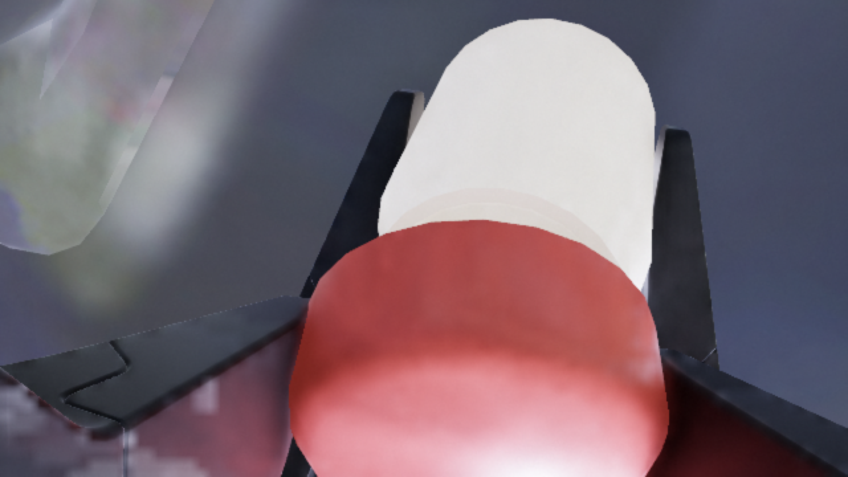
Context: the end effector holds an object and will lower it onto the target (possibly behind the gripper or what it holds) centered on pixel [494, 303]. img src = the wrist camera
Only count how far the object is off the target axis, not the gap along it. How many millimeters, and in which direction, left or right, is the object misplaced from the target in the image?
0.8 mm, left
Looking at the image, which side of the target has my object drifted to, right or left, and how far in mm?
Left, 0.8 mm
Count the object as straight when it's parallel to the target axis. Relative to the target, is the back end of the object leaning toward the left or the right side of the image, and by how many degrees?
Toward the right side, 10 degrees
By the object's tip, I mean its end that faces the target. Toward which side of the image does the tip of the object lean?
Left
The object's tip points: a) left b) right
a
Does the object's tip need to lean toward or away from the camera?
It needs to lean away from the camera.
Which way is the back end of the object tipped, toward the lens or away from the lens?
Away from the lens
